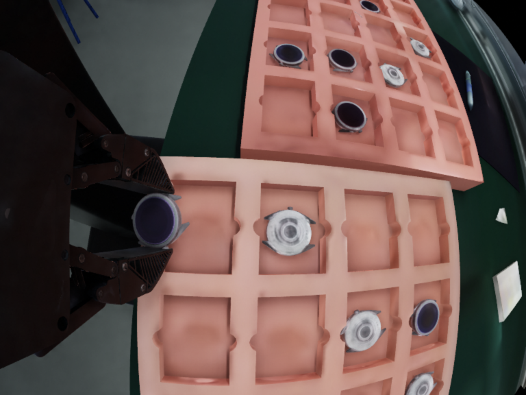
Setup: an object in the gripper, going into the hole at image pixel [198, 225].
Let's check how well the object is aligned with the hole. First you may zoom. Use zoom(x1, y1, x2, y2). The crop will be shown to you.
zoom(80, 150, 290, 360)
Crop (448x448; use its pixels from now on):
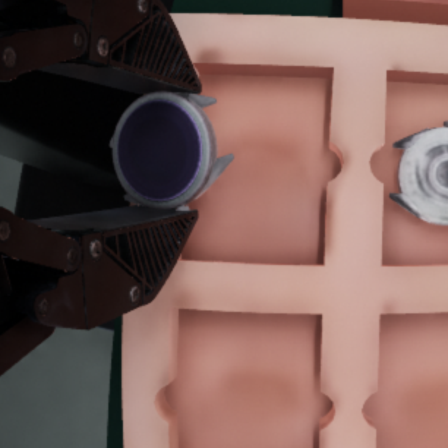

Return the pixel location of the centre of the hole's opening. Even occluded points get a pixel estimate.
[253, 161]

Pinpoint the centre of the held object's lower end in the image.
[171, 150]

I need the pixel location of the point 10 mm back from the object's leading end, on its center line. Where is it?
[157, 150]

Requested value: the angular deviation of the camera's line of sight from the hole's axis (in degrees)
11

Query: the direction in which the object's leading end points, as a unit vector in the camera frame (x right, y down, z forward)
[0.11, 0.11, 0.99]

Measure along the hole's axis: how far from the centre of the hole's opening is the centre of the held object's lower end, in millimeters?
Can't tell exactly when looking along the axis: roughly 3 to 26 mm. A look from the side would settle it.

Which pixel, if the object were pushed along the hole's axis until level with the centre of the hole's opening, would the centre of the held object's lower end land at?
[181, 158]

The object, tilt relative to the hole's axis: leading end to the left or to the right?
Right

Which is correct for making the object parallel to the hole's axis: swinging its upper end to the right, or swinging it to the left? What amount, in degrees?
14° right

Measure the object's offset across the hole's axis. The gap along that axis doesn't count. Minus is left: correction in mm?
29.4 mm

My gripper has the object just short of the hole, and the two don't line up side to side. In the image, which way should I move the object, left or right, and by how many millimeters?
Right, 29.4 mm

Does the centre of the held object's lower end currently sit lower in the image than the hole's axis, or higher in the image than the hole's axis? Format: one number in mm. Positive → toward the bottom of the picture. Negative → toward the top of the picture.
-0.2

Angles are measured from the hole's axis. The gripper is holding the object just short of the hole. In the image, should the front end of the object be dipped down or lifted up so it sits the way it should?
down

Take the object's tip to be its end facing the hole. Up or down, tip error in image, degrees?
Up 9°
